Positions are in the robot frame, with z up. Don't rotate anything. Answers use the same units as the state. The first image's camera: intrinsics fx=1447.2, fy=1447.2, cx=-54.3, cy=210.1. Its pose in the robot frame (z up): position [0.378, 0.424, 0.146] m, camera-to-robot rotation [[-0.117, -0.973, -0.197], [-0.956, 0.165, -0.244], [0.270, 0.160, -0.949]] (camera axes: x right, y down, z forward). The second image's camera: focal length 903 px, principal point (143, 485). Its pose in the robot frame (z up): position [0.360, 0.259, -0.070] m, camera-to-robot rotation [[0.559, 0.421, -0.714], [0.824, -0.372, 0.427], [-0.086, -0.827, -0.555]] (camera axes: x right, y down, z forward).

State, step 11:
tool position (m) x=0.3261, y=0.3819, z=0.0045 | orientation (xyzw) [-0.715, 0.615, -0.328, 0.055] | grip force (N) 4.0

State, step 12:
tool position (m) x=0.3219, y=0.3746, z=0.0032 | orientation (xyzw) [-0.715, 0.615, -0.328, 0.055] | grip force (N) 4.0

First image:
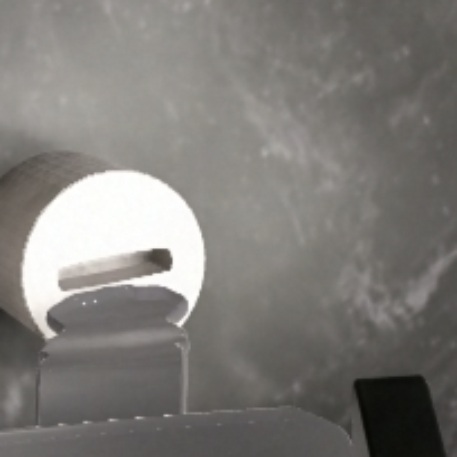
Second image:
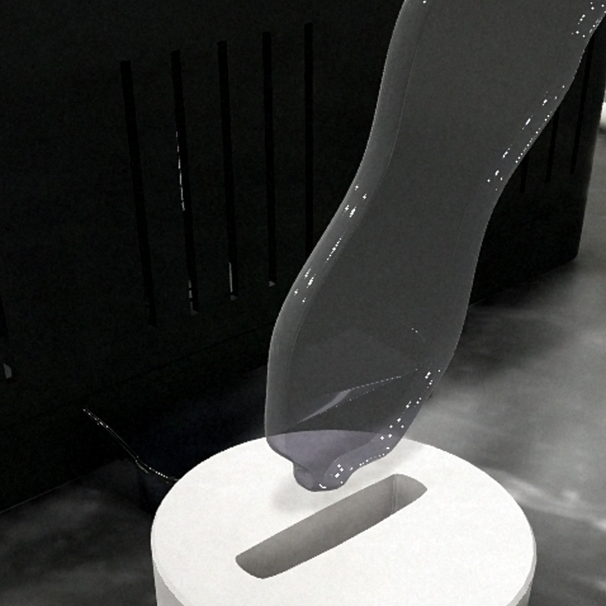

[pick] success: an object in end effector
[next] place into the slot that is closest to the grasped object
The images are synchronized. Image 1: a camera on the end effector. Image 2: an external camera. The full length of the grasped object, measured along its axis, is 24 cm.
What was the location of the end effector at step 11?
x=0.3261, y=0.3819, z=0.0045
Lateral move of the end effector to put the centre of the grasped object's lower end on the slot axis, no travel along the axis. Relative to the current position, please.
x=0.0043, y=-0.0008, z=0.0000
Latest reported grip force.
4.0 N
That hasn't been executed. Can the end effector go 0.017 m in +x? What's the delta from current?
x=0.0170, y=0.0000, z=0.0000
